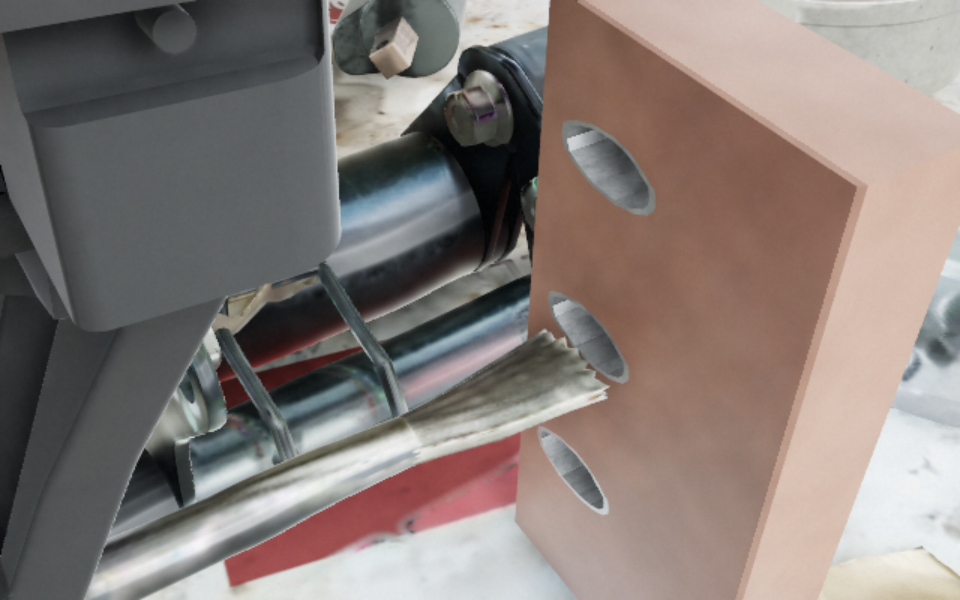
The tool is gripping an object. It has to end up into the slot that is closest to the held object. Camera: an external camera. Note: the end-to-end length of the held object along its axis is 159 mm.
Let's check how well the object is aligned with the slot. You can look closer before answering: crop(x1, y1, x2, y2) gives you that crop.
crop(310, 30, 850, 570)
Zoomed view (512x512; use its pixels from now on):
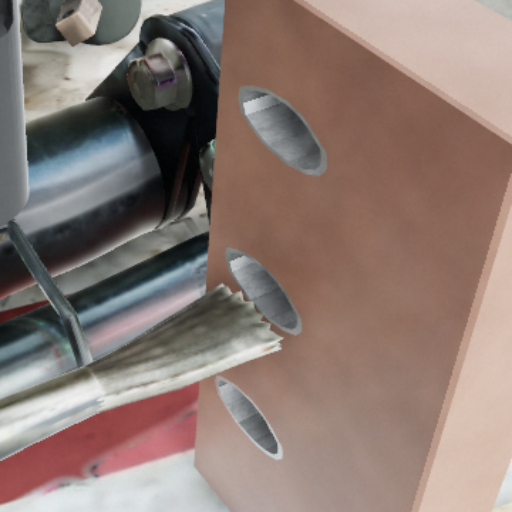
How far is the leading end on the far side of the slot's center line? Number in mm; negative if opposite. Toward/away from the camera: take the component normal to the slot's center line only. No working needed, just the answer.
2
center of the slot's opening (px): [262, 289]
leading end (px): [254, 314]
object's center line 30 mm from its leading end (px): [95, 384]
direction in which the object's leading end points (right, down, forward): [0.85, -0.33, 0.41]
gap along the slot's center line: 2 mm
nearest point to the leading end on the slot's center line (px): [252, 293]
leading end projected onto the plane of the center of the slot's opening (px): [264, 310]
